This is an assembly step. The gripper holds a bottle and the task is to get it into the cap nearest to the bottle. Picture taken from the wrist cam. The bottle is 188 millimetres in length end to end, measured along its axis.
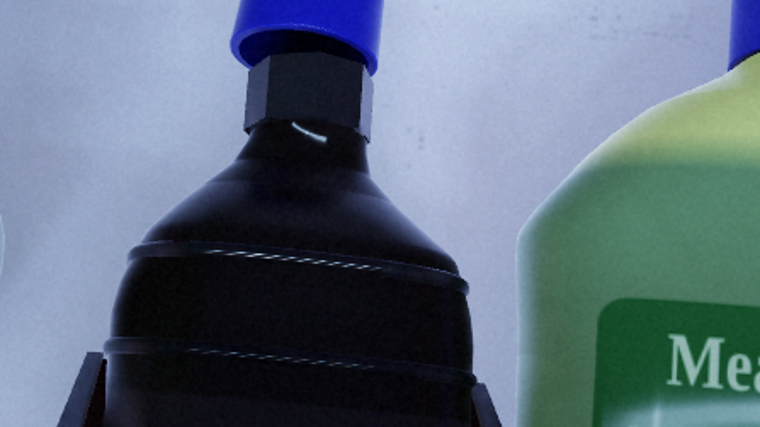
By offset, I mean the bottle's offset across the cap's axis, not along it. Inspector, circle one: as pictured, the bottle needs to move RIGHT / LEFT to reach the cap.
Left
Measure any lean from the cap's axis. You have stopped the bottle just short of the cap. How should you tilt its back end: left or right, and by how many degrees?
Left, 4°
